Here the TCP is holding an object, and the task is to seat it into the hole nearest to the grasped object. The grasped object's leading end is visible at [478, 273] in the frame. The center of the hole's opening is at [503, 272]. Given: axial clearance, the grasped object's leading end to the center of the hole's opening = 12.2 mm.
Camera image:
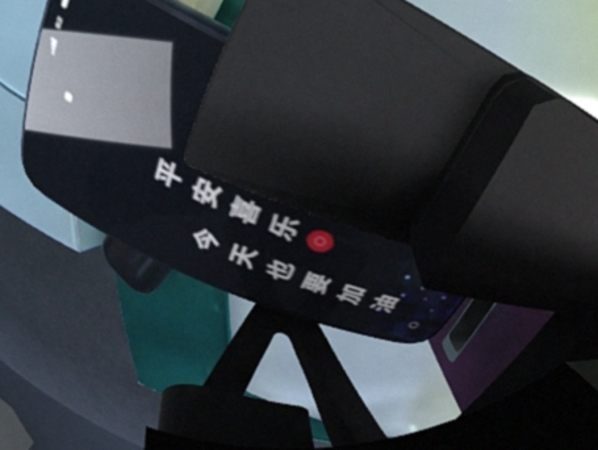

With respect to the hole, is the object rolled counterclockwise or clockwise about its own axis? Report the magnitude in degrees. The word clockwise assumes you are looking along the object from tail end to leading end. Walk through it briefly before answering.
Across its leading end, its midline runs from [433, 331] to [529, 200]
Matched to the hole, that would run from [435, 336] to [526, 197]
So it's rolled about 4° clockwise
Answer: 4 degrees clockwise
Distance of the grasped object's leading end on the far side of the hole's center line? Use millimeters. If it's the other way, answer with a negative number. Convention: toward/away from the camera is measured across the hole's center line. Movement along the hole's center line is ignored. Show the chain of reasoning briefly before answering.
Leading end at [478, 273], hole at [503, 272]
Gap along the axis ≈ 12.2 mm
Pushed straight in, it lands at [504, 279]
Its miss has a component of 3.2 px to the near side
Scale that way ≈ 1.75 px/mm
Offset = 3.2 / 1.75 = 1.8 mm
Answer: -1.8
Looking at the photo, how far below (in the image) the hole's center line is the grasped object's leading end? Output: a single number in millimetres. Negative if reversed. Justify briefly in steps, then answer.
Leading end at [478, 273], hole at [503, 272]
Gap along the axis ≈ 12.2 mm
Pushed straight in, it lands at [504, 279]
Its miss has a component of 6.8 px toward the bottom of the picture
Scale that way ≈ 2.68 px/mm
Offset = 6.8 / 2.68 = 2.5 mm
Answer: 2.5
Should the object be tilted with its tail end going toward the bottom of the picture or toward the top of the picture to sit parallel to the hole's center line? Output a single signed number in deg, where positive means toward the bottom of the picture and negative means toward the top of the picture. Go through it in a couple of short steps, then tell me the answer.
Leading end at [478, 273]
50 mm back along its center line: [343, 228]
If it were straight, that would be at [343, 232]
The difference has a component of 2.9 px toward the top of the picture
At about 3.35 px/mm, that's 2.9 / 3.35 = 0.9 mm
Its tail end leans asin(0.9 / 50) = 1° that way, so its leading end points toward the bottom of the picture
Answer: 1
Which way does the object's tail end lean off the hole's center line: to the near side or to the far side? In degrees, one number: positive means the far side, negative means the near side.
1
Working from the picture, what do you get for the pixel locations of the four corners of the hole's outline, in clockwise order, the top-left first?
[549, 177], [567, 189], [457, 354], [448, 335]
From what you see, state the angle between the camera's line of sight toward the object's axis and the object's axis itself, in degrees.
55
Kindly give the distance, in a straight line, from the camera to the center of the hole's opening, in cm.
15.0 cm
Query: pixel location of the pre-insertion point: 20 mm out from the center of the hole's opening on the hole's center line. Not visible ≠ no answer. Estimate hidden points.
[459, 260]
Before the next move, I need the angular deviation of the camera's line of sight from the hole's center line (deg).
50
